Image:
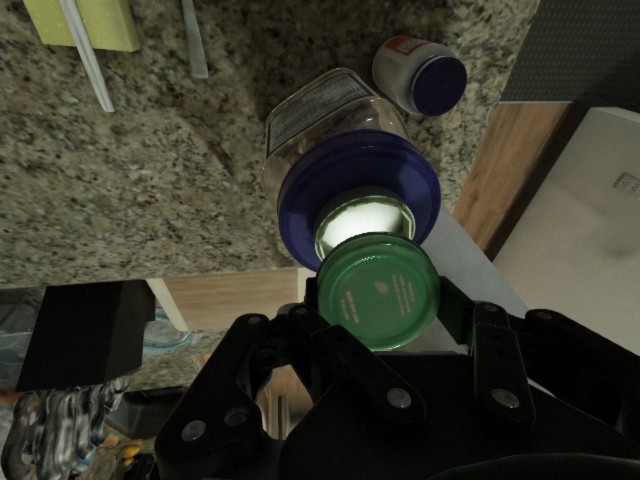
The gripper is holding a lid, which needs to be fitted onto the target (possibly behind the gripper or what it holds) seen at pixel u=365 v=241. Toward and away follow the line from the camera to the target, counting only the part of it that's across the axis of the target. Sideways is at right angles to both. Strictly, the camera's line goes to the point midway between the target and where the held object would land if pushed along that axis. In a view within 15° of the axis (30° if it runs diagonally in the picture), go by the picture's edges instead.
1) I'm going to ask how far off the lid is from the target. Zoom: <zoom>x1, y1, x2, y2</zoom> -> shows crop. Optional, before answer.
<zoom>220, 120, 480, 380</zoom>
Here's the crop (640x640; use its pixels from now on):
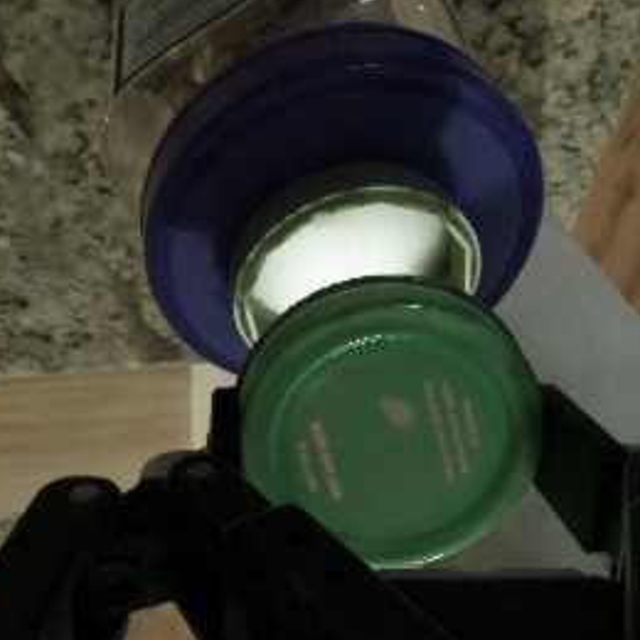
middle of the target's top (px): (358, 297)
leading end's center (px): (379, 414)
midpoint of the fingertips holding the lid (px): (375, 410)
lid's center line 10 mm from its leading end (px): (387, 435)
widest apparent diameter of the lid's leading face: 300 px
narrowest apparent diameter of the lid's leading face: 260 px
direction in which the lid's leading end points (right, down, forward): [0.00, -0.33, 0.94]
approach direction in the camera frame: [-0.12, -0.65, 0.75]
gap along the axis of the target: 31.1 mm
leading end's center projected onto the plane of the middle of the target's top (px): (349, 326)

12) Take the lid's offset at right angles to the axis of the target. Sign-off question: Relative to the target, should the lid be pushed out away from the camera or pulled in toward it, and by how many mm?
In toward the camera, 9.4 mm

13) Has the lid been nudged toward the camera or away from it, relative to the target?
Away from it

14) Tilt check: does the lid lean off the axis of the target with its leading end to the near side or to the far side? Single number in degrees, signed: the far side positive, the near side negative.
23

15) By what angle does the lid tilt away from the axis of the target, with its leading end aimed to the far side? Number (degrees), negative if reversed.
23

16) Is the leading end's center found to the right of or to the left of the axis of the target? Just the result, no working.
left
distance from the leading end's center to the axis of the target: 10.7 mm
